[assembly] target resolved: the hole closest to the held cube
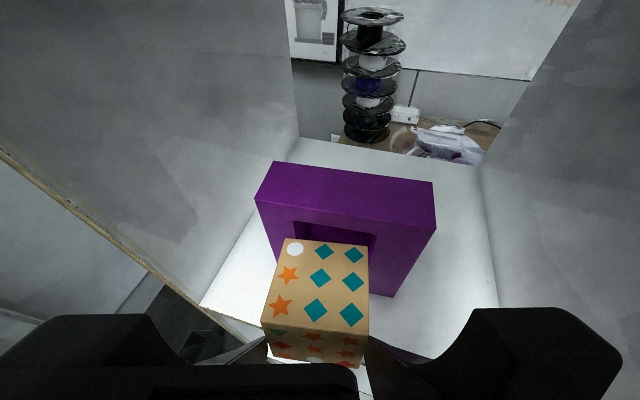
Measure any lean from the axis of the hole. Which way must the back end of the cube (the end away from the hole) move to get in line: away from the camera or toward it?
Away from the camera

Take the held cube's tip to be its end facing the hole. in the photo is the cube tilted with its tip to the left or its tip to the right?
left

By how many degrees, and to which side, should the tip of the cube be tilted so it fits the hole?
4° to the right

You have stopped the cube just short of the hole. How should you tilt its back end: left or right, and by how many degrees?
Left, 4°

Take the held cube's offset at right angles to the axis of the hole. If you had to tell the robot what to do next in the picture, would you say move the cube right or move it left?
I'd say move it right.

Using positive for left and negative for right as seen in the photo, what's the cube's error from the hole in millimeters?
+3 mm

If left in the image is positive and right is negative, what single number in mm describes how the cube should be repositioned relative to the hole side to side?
-3 mm
